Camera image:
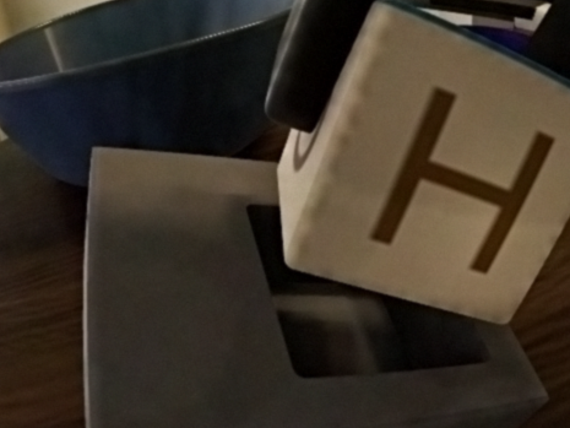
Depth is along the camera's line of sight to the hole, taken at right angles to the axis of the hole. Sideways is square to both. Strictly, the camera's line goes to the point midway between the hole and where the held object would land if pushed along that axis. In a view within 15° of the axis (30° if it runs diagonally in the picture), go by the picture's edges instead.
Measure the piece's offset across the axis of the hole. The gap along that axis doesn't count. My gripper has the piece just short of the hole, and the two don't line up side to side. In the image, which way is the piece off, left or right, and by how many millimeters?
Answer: Left, 1.1 mm
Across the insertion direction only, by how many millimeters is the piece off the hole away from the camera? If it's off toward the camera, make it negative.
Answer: -1.1 mm
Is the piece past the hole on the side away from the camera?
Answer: No
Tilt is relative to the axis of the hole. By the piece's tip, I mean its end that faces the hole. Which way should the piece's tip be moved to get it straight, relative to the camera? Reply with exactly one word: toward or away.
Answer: away
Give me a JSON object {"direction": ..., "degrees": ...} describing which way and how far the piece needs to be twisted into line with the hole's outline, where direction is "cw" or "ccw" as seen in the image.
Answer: {"direction": "ccw", "degrees": 16}
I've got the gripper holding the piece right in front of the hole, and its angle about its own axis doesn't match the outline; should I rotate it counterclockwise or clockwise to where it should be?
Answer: Rotate it 16° counterclockwise.
